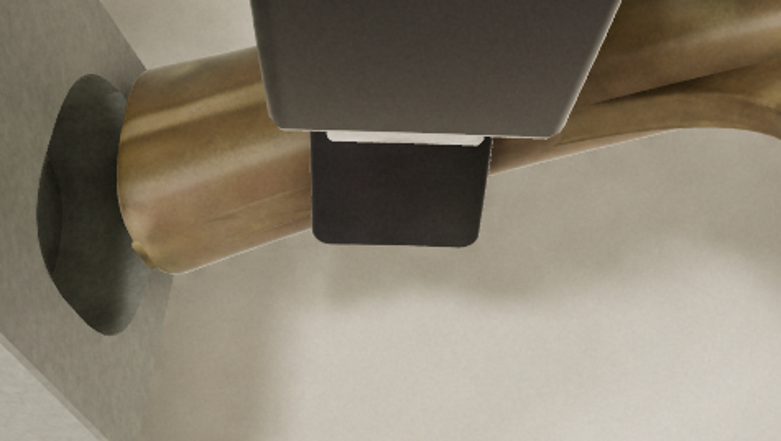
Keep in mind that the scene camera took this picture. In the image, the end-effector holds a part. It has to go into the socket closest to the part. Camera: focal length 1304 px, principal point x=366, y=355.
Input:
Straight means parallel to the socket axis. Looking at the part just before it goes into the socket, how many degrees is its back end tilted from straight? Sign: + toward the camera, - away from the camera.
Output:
-2.8°
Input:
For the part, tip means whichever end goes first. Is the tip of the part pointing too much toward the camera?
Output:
Yes
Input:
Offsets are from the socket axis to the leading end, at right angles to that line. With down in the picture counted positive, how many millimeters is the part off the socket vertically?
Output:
-2.5 mm
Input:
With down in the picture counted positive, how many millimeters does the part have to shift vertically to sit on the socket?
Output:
2.5 mm
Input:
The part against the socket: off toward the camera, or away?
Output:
away
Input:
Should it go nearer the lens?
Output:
Yes
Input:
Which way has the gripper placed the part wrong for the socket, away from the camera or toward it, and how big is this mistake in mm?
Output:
Away from the camera, 9.6 mm.
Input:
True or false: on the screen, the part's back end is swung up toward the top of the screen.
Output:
True
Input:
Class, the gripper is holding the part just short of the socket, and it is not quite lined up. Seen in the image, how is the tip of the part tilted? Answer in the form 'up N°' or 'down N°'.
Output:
down 2.7°
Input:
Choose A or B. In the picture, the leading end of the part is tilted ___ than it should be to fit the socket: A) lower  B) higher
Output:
A
